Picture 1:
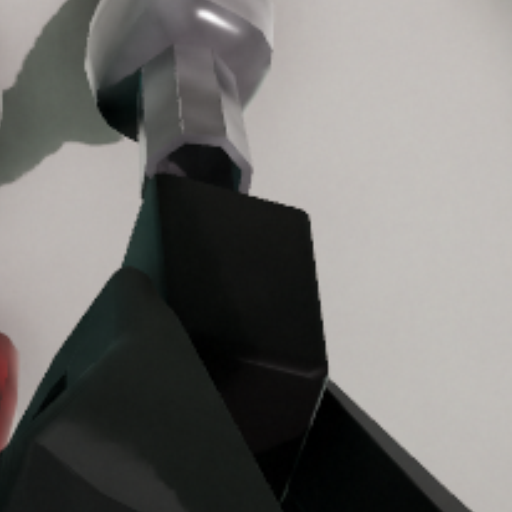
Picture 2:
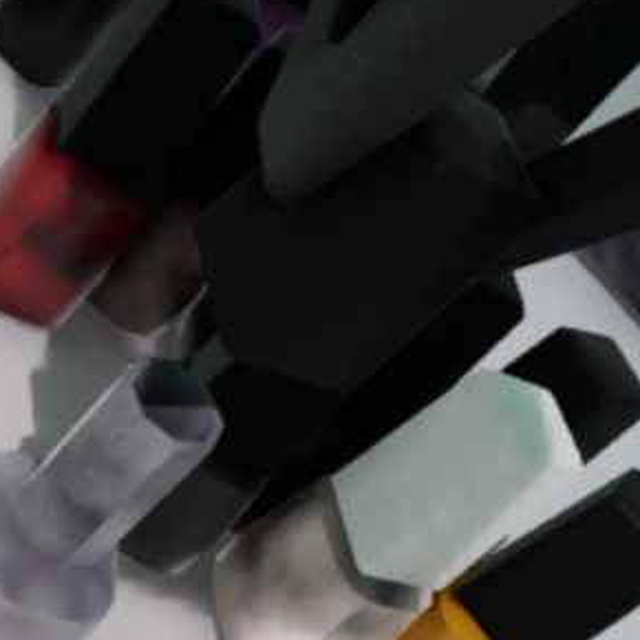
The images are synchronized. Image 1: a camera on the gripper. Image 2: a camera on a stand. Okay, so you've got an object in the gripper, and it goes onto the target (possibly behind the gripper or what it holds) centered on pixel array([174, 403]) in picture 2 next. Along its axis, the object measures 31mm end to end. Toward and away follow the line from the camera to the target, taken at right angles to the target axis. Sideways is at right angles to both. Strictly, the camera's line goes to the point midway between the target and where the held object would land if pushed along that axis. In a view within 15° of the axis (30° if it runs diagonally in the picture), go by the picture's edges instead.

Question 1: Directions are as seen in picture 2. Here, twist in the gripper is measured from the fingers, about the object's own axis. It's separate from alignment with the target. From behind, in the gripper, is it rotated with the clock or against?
against

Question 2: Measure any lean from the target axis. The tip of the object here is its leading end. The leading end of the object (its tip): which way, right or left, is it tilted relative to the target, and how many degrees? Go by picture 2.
Left, 4°

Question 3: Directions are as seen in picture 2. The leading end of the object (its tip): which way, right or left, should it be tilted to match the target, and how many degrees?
Right, 4°
